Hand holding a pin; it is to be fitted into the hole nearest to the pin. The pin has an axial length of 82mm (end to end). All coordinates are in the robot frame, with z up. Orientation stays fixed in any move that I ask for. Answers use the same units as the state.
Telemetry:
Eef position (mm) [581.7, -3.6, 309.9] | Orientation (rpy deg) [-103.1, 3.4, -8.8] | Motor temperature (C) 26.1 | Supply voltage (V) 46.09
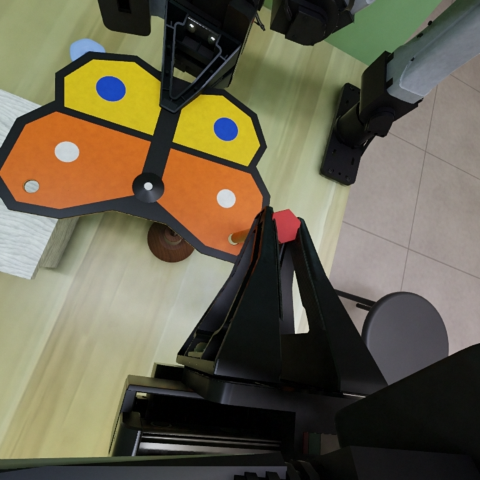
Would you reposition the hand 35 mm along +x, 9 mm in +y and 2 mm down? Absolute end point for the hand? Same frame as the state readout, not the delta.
[616.7, 5.4, 307.9]
